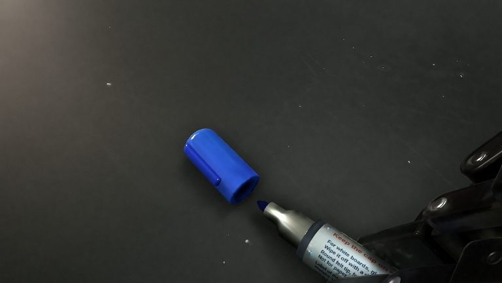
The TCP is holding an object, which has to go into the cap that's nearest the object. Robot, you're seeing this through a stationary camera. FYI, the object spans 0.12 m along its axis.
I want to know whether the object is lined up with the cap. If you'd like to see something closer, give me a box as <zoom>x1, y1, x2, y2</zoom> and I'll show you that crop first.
<zoom>210, 160, 310, 260</zoom>
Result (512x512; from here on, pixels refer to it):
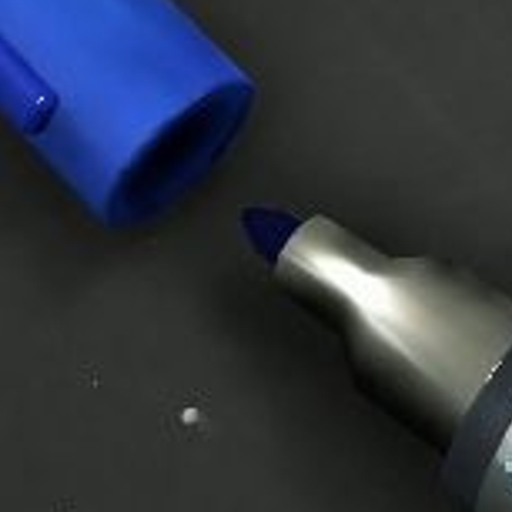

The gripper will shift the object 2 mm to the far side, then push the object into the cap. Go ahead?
No. That move goes the wrong way. Tilt the object's tail end 10 degrees left and 9 degrees to the far side, pivoting on its leading end. Move the object 2 mm to the near side. Then guide it straight in.
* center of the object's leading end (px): (244, 212)
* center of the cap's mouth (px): (181, 155)
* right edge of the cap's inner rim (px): (236, 101)
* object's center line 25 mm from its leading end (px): (483, 381)
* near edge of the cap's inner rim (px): (163, 137)
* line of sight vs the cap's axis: 72 degrees
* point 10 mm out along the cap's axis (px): (260, 236)
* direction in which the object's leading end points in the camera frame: [-0.74, -0.43, 0.52]
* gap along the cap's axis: 7 mm
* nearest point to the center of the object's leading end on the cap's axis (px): (235, 211)
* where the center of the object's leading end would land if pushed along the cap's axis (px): (190, 157)
